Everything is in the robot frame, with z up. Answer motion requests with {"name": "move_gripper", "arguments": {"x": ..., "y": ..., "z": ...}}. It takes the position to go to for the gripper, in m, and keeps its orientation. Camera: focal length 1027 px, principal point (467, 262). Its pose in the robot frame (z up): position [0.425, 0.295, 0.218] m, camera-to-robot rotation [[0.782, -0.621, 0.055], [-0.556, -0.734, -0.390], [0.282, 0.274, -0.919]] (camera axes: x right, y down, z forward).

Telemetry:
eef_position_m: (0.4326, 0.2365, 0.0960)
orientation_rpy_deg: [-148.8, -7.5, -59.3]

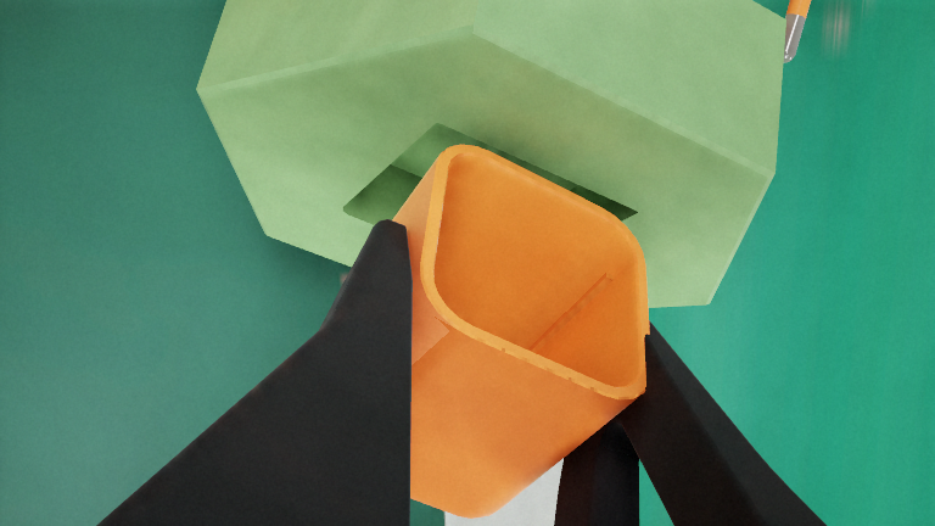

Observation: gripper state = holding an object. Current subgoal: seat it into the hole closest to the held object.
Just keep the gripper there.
{"name": "move_gripper", "arguments": {"x": 0.4326, "y": 0.2365, "z": 0.0960}}
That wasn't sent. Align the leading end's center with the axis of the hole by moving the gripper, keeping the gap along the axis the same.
{"name": "move_gripper", "arguments": {"x": 0.4300, "y": 0.2337, "z": 0.0907}}
